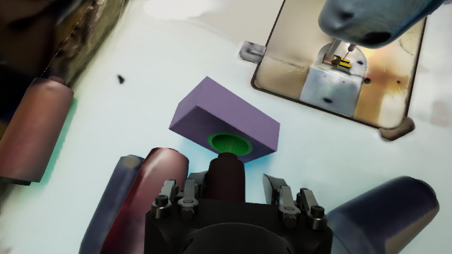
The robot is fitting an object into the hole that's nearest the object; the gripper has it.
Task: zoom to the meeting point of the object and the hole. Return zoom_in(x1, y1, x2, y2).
zoom_in(160, 110, 280, 230)
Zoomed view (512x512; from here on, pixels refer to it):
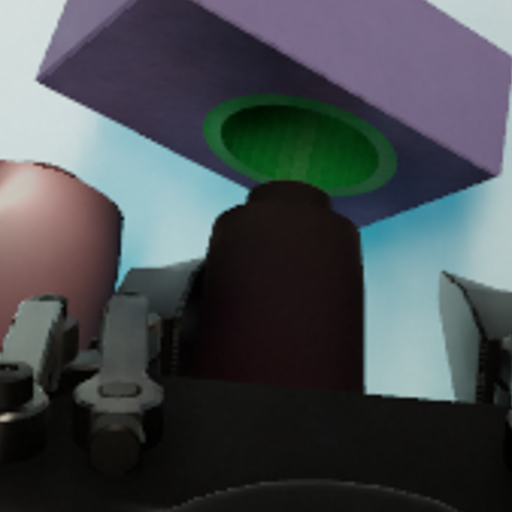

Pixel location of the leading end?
(289, 196)

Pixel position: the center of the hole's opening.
(299, 148)

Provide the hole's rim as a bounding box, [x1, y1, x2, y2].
[220, 104, 379, 188]

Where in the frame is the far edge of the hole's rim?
(290, 184)

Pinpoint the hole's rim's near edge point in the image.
(308, 108)

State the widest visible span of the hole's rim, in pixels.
162 px

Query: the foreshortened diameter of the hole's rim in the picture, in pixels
77 px

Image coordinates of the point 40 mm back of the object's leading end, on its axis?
(276, 375)

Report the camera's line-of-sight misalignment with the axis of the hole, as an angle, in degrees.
62 degrees

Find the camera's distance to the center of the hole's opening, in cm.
24.3 cm

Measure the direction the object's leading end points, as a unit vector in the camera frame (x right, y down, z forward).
[0.07, -0.83, 0.55]

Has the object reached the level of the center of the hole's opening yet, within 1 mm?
no

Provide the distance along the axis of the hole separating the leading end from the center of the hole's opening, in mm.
12.2 mm

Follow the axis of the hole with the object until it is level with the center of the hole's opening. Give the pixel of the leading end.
(300, 149)

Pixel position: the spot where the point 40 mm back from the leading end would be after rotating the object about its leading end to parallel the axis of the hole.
(248, 372)

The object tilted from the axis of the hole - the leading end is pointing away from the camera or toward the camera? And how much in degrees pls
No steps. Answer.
away, 1 degree

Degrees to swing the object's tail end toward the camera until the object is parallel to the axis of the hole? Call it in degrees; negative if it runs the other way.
-1
